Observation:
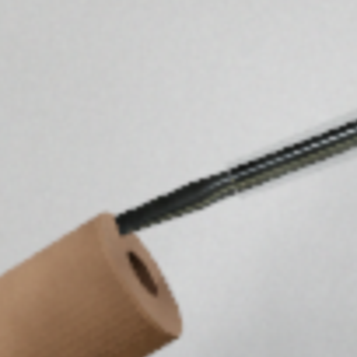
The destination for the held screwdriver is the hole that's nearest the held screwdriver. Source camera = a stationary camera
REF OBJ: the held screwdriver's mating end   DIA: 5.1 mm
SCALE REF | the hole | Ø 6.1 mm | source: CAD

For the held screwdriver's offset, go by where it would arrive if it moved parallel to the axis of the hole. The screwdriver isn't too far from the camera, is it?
No, it isn't.
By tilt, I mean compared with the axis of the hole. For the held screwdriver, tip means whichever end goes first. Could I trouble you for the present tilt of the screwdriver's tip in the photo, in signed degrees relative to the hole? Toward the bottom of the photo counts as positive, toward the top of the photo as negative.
-10°
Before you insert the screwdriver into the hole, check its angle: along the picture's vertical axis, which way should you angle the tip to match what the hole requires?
Down
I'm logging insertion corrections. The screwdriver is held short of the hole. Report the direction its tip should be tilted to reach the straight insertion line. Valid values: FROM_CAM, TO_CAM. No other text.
FROM_CAM
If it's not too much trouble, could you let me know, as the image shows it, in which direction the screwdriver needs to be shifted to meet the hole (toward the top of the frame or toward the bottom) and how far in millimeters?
Toward the bottom of the frame, 6.0 mm
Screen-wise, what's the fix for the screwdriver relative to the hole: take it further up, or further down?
Take it further down on the screen.
